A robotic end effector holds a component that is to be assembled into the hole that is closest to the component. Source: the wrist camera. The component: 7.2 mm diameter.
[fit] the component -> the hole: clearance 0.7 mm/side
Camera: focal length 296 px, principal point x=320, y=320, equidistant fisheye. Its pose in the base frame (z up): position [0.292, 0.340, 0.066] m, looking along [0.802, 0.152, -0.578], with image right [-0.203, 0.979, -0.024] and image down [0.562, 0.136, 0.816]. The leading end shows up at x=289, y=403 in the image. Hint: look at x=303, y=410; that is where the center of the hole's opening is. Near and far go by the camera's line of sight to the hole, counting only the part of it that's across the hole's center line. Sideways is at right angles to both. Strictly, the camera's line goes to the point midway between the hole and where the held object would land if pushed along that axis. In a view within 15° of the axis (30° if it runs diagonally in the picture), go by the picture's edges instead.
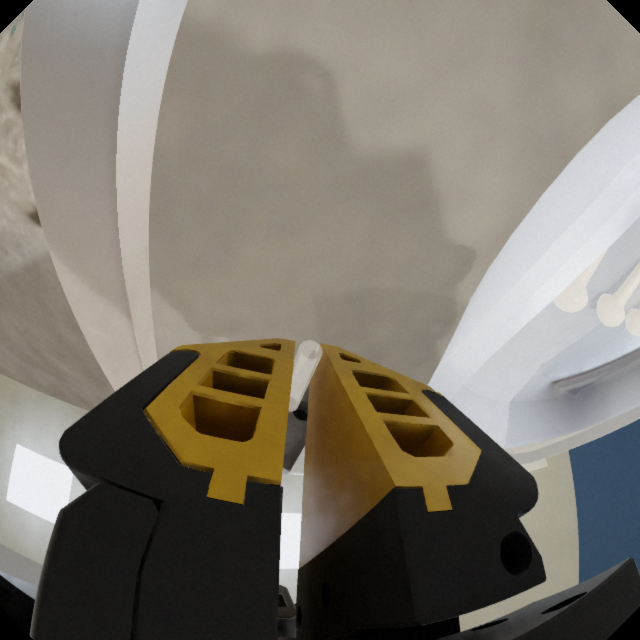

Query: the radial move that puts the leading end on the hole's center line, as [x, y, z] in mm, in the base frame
[0.0, 5.9, 1.2]

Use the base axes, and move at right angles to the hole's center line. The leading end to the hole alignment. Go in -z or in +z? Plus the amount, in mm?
+z, 1 mm

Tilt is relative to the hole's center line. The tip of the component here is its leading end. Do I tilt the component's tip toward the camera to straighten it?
No.

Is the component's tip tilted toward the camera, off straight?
Yes.

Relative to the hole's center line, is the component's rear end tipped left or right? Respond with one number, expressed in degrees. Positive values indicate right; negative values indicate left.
+0.5

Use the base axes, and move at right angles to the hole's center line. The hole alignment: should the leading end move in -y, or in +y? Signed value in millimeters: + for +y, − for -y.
+6
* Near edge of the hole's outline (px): x=299, y=419
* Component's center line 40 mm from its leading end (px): x=309, y=352
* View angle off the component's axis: 22.2°
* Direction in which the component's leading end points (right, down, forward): [-0.23, 0.59, 0.77]
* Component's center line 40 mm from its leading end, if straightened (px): x=306, y=357
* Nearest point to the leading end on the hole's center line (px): x=304, y=407
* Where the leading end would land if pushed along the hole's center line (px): x=288, y=406
